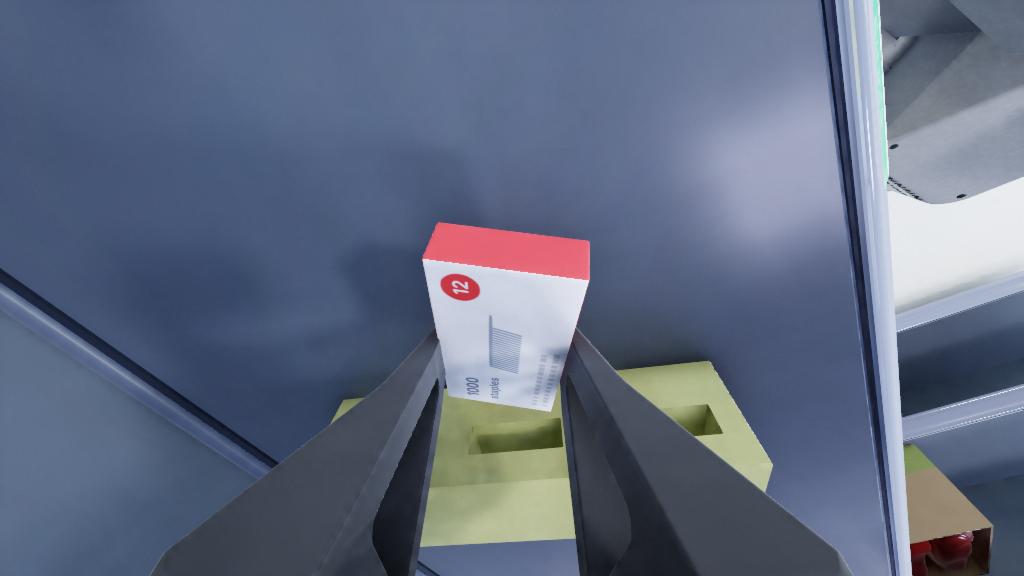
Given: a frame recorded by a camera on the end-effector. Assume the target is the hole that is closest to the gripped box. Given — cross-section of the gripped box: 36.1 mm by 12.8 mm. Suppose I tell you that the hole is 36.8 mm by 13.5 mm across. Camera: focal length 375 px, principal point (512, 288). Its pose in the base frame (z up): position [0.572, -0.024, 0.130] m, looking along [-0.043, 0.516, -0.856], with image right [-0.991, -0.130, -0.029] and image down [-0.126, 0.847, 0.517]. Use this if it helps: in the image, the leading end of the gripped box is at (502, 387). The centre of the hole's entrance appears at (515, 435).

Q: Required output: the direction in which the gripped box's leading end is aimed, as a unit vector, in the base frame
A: [-0.07, 0.95, -0.30]
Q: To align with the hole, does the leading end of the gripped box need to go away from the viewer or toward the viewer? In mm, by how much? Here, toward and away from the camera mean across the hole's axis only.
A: 0.2 mm away
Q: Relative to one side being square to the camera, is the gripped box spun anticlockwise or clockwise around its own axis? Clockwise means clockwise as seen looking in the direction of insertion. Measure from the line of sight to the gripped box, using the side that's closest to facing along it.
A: clockwise
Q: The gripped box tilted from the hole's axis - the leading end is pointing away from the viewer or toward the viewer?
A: away
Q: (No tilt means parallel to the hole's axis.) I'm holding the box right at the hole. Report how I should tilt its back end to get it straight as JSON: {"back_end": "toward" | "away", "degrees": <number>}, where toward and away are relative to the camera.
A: {"back_end": "away", "degrees": 20}
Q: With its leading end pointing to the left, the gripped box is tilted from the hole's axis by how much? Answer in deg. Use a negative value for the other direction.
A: 8
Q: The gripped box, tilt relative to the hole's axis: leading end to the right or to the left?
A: left
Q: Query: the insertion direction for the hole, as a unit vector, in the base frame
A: [-0.30, 0.95, 0.00]
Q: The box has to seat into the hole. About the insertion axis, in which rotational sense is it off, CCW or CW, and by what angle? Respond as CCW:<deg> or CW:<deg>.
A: CW:7
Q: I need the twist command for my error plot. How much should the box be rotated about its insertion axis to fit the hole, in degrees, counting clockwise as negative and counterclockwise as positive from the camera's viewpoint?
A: 7°
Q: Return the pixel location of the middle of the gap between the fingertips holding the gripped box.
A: (503, 340)
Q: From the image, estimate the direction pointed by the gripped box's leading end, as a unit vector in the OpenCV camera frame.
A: [-0.04, 0.66, 0.75]
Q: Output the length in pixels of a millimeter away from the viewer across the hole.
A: 2.1
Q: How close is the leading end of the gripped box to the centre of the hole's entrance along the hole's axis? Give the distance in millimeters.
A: 27.2 mm
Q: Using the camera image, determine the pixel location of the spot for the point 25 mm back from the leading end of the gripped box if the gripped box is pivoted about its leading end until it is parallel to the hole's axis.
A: (487, 332)
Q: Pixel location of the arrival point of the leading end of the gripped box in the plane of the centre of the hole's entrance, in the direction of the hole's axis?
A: (515, 436)
